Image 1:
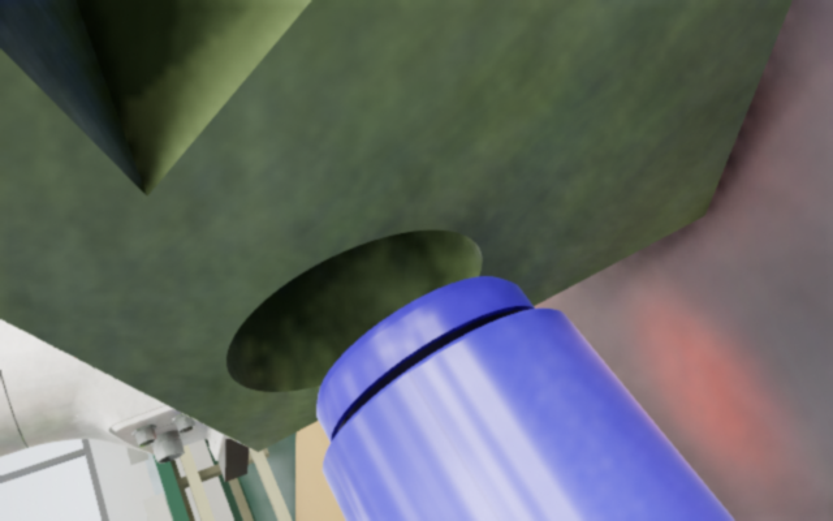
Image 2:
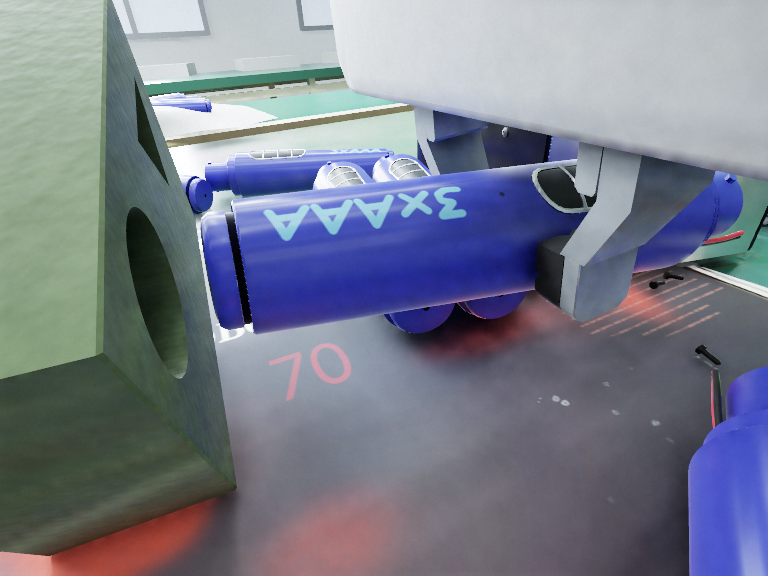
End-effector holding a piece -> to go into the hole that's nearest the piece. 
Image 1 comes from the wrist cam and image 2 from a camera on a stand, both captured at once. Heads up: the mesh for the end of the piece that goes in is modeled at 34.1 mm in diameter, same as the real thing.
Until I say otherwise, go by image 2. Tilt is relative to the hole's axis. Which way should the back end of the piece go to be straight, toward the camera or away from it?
Toward the camera, by 3°.
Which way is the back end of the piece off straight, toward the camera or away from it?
Away from the camera, by 3°.
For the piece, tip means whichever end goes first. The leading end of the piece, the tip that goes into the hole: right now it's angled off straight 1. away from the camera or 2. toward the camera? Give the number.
2
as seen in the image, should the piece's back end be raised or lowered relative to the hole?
it should be raised.
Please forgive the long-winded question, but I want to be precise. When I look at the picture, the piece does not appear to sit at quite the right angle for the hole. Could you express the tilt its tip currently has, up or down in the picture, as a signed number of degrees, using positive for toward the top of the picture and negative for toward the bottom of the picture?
+4°
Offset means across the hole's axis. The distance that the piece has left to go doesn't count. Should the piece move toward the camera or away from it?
toward
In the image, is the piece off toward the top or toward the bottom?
Top
